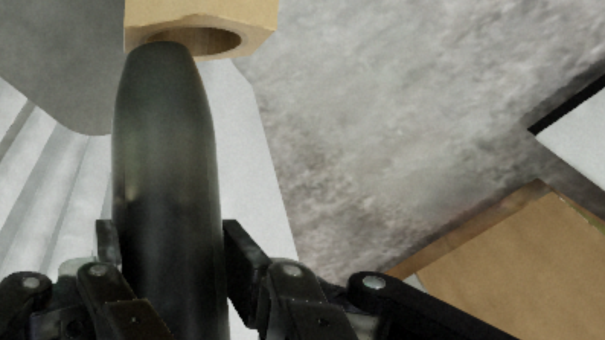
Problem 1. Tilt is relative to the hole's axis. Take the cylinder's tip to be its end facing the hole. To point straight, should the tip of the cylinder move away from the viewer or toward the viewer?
toward
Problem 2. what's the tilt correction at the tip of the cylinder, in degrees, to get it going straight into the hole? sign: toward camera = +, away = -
+12°
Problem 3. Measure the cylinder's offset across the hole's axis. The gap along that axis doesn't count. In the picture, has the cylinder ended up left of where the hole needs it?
Yes
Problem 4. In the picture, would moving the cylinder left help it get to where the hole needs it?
No
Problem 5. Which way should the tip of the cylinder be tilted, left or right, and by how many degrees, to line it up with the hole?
Right, 6 degrees
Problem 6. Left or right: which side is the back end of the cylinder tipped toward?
Right
